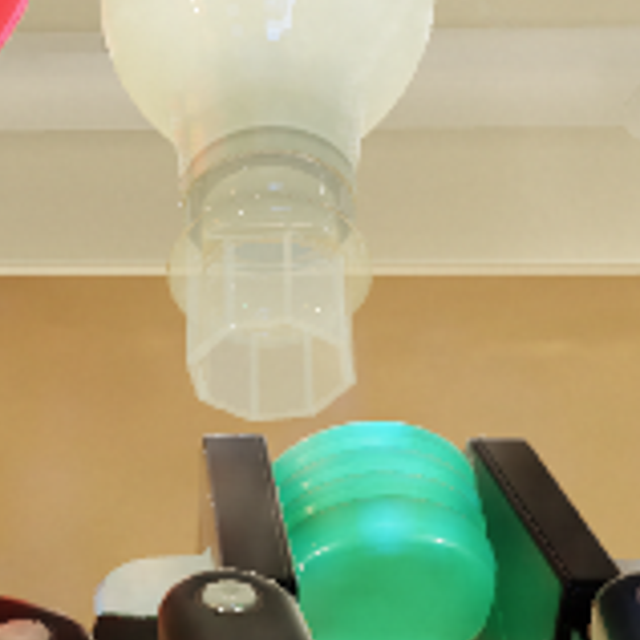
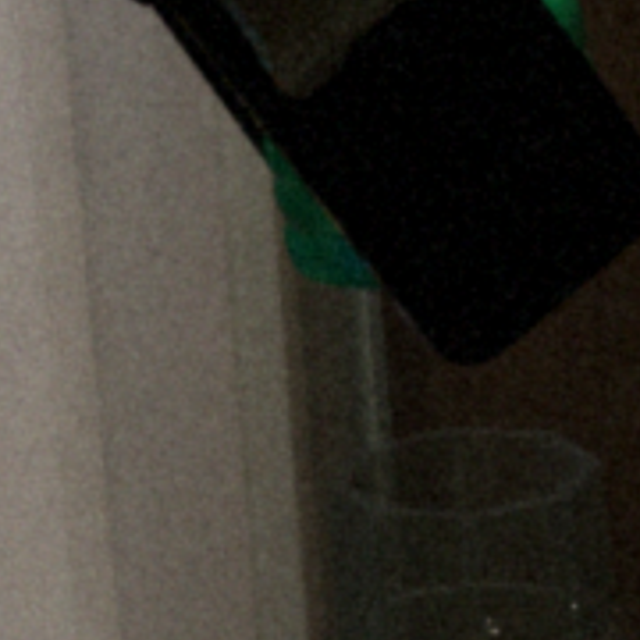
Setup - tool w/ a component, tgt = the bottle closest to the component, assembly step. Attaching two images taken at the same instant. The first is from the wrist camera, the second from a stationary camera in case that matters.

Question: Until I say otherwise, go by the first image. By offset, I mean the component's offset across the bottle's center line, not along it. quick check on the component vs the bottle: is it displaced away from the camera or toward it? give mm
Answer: away from the camera, 5 mm

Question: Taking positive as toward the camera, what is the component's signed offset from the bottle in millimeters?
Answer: -5 mm

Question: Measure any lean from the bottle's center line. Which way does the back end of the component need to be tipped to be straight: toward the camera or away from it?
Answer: The back end needs to be tipped away from the camera.

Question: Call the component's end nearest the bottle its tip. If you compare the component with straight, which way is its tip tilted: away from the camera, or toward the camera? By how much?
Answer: Away from the camera, 9.3 degrees

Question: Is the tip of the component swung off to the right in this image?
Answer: No.

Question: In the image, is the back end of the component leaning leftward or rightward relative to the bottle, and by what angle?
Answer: Rightward, 4.6°

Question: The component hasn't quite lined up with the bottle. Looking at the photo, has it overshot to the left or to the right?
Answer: It has overshot to the right.

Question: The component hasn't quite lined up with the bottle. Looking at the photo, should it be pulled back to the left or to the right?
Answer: It should be pulled back to the left.

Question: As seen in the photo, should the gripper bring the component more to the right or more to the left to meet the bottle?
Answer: It should bring it more to the left.
